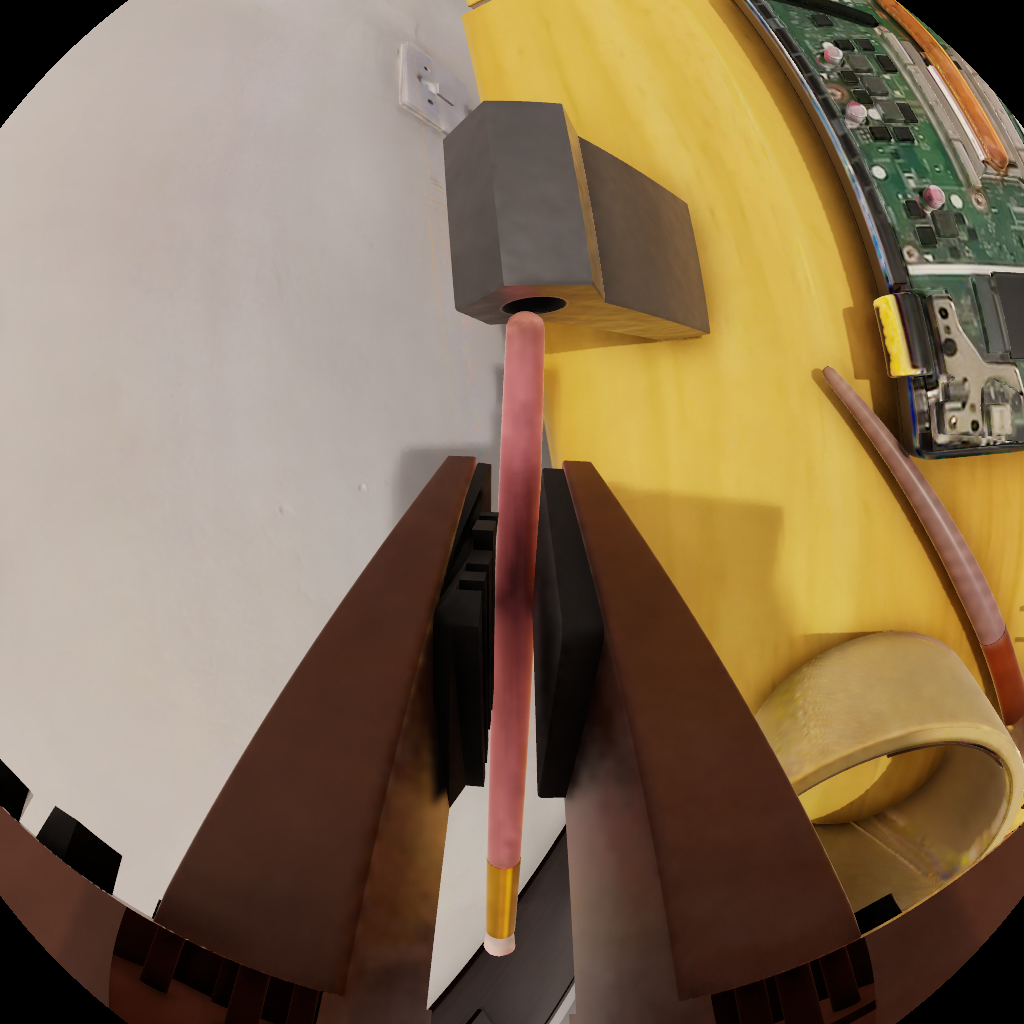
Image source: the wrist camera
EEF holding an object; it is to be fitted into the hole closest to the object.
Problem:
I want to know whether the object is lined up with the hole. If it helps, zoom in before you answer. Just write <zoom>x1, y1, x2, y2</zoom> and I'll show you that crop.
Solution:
<zoom>390, 280, 580, 470</zoom>
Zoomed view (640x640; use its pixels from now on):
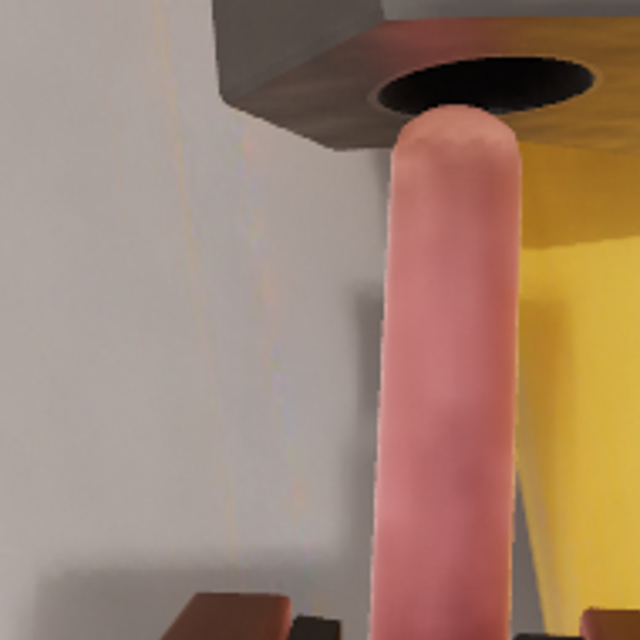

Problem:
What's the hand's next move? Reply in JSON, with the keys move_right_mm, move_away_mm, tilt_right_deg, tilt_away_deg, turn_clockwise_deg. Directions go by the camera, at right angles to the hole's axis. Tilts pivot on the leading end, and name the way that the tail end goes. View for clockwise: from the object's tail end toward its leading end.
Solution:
{"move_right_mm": 1.6, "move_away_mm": 0.2, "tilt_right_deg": 7, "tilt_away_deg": 9, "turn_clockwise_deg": 0}
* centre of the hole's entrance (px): (486, 88)
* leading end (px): (458, 114)
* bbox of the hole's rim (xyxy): [377, 56, 594, 117]
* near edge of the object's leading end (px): (456, 91)
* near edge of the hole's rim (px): (483, 57)
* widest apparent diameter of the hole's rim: 218 px
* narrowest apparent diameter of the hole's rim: 58 px
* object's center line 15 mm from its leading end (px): (448, 384)
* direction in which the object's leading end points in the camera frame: [0.04, -1.00, -0.04]
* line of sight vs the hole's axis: 74°
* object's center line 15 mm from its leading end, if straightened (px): (486, 389)
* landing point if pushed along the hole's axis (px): (455, 90)
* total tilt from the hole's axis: 11°
